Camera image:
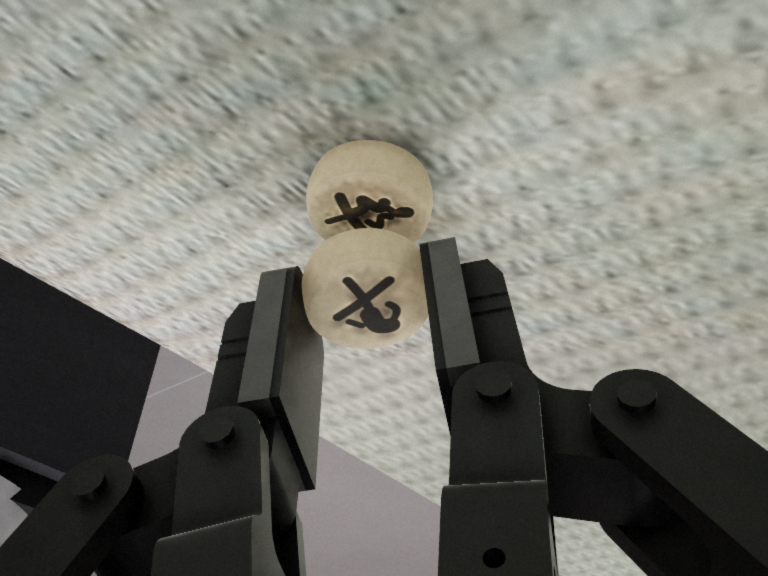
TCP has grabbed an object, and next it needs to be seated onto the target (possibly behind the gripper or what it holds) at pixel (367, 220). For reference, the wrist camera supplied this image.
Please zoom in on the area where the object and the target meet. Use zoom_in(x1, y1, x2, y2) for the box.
zoom_in(240, 170, 450, 380)
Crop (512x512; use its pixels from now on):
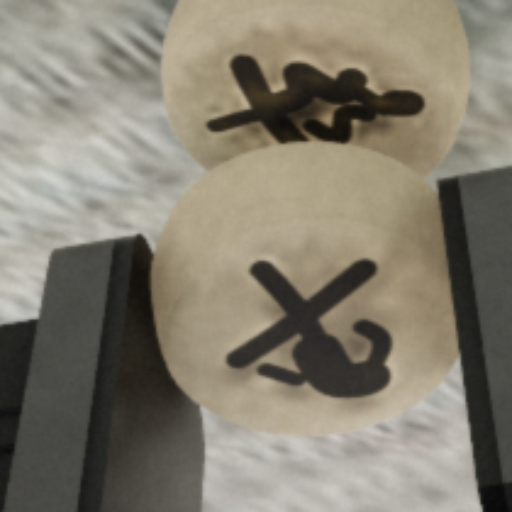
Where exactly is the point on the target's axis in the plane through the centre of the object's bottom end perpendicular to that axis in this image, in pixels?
(302, 198)
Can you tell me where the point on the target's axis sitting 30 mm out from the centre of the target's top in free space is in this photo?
(275, 436)
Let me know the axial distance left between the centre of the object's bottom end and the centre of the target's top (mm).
8.0
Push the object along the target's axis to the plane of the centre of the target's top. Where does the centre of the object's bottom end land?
(315, 169)
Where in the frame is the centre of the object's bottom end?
(307, 245)
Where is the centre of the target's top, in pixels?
(310, 122)
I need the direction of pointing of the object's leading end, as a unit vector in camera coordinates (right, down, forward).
[-0.06, -0.71, 0.70]
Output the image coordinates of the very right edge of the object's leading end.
(454, 249)
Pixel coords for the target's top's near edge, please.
(322, 17)
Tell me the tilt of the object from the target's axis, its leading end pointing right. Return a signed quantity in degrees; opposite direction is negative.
-7
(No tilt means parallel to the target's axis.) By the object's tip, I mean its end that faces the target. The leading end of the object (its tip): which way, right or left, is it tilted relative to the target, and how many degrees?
Left, 7°
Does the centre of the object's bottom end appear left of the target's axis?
No
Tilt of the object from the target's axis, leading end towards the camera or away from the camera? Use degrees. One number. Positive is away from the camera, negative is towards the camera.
8
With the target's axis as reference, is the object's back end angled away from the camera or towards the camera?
Towards
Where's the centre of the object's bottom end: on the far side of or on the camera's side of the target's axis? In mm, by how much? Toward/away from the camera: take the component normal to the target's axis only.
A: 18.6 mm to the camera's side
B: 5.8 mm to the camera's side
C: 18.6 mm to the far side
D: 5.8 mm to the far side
D
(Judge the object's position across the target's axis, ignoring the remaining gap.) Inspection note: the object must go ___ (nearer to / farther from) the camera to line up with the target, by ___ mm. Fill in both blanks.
Nearer to, 5.8 mm
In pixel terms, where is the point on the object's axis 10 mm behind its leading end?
(313, 336)
